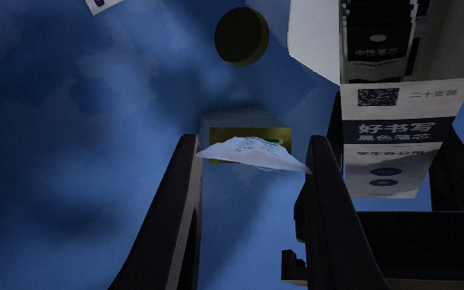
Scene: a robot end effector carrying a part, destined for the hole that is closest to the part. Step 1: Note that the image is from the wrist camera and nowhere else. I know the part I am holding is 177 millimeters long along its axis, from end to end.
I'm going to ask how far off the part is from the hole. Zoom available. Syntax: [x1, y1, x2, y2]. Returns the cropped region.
[210, 90, 310, 190]
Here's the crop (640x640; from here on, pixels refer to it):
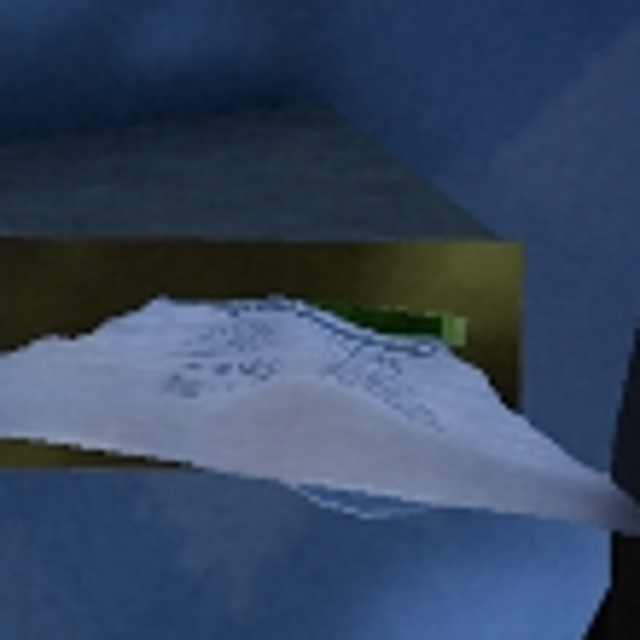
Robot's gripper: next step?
It's lined up and straight, so slide it straight in.
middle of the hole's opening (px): [306, 319]
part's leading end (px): [303, 322]
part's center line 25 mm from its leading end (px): [302, 331]
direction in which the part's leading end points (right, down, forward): [0.06, -0.04, 1.00]
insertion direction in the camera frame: [0.04, -0.03, 1.00]
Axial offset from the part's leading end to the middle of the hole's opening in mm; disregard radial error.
Hard to tell from nearly end-on: about 6 to 38 mm. A side view would help.
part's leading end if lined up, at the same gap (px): [309, 326]
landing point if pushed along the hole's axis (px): [300, 316]
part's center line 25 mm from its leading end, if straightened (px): [306, 330]
